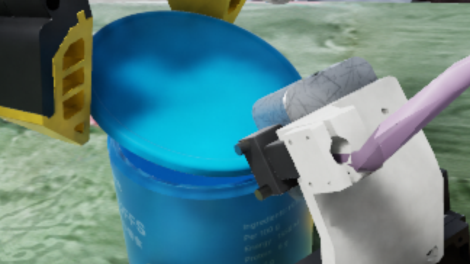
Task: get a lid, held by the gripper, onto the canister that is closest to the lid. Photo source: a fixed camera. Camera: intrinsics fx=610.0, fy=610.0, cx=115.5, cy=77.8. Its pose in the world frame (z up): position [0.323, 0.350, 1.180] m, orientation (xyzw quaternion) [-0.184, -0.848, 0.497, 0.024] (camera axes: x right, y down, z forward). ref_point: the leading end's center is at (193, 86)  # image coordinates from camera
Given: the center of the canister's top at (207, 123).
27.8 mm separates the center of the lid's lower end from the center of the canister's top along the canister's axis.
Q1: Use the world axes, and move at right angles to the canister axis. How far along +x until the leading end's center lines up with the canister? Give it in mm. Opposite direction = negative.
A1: -8.9
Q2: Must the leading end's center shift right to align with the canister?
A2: yes
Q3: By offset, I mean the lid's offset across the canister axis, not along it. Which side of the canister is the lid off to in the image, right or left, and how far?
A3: Left, 4.8 mm
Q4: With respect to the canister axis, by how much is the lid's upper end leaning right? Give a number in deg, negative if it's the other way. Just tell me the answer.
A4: 17.1
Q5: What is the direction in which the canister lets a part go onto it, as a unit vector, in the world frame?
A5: [0.00, 0.00, -1.00]
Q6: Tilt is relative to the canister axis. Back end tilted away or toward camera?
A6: toward
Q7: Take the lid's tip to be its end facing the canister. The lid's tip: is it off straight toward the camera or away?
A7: Away, by 9.1°.
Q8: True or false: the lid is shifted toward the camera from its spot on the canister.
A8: True
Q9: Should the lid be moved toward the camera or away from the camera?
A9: away from the camera
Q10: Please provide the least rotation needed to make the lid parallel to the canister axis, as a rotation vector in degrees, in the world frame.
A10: [15, 12, 0]
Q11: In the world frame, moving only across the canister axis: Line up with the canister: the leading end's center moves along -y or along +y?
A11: -y
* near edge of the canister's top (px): (213, 188)
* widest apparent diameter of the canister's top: 194 px
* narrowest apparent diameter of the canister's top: 113 px
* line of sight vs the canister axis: 54.5°
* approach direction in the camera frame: [0.14, 0.85, 0.50]
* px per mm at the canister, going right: 2.2
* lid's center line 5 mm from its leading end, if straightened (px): (192, 77)
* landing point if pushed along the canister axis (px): (198, 138)
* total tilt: 19.3°
